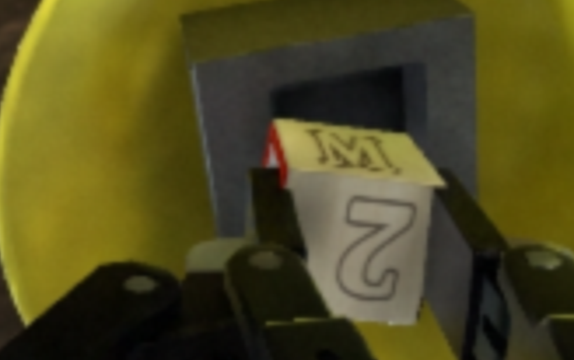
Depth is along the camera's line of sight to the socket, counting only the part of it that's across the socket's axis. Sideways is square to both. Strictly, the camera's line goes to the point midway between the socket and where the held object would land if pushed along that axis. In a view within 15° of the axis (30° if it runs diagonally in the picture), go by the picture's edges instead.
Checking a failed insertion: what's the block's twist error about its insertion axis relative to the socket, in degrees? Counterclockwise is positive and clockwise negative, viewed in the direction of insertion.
-16°

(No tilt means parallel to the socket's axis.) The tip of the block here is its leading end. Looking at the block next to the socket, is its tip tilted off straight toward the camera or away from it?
Its tip is tilted off away from the camera.

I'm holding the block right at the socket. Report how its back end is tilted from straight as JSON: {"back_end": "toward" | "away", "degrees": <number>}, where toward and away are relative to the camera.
{"back_end": "toward", "degrees": 8}

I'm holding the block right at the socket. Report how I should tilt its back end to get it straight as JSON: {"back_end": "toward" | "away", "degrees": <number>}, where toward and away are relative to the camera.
{"back_end": "away", "degrees": 8}

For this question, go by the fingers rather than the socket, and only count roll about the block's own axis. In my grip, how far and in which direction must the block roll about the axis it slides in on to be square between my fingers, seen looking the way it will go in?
7° counterclockwise

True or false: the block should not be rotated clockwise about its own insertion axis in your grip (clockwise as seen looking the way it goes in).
True

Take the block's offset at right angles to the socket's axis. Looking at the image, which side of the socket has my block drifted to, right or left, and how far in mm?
Left, 9.8 mm

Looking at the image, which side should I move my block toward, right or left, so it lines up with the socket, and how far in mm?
Right, 9.8 mm
